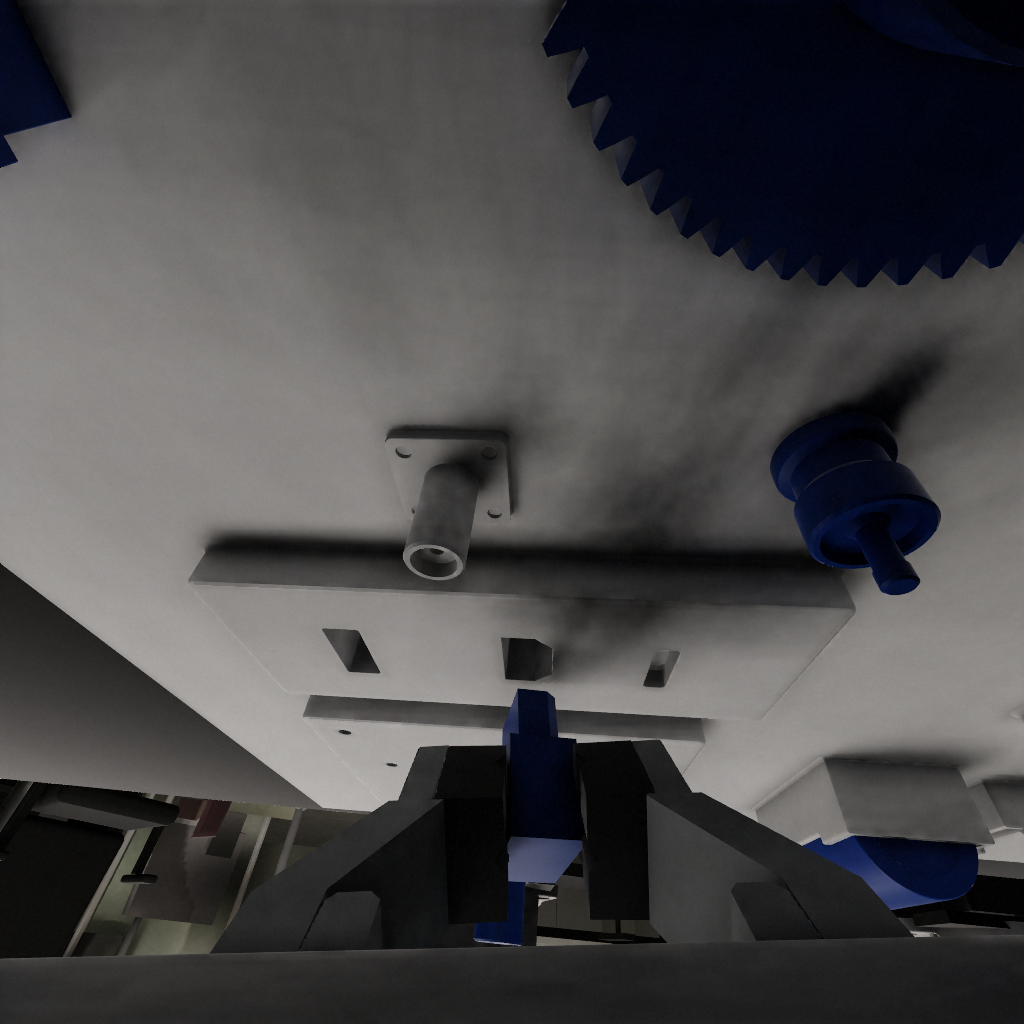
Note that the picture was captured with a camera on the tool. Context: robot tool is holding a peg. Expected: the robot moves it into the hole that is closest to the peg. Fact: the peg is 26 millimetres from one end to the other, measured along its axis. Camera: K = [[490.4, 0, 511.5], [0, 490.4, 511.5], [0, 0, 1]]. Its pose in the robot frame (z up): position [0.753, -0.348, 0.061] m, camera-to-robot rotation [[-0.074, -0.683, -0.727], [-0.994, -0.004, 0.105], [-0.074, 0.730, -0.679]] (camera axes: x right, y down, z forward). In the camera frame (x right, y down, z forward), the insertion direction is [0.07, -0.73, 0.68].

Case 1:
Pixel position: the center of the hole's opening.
[527, 661]
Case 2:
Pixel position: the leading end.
[528, 712]
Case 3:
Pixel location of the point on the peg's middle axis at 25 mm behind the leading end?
[534, 852]
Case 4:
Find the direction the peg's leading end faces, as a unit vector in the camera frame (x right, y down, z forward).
[-0.01, -0.62, 0.79]
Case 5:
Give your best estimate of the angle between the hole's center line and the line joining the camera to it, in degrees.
64°
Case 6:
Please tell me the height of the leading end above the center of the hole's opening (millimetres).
7.5 mm
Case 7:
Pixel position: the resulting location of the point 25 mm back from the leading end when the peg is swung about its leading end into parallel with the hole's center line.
[521, 857]
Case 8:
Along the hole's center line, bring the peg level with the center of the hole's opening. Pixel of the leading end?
[530, 677]
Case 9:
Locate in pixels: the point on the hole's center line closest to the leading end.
[525, 697]
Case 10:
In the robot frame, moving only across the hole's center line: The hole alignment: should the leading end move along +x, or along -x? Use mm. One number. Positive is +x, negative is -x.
7.5
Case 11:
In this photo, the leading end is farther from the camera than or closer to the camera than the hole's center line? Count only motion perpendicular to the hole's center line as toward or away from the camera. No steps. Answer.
farther
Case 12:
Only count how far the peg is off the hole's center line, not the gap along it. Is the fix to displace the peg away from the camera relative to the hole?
No
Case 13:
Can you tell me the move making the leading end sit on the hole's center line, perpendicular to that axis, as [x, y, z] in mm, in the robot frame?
[7.5, 0.2, 0.0]
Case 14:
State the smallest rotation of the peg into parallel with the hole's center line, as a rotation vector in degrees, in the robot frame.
[-6, -8, 0]
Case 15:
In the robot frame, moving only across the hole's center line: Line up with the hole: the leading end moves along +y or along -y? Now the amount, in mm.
+y, 0.2 mm
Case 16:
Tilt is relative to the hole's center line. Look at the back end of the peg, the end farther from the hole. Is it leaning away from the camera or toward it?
Toward it
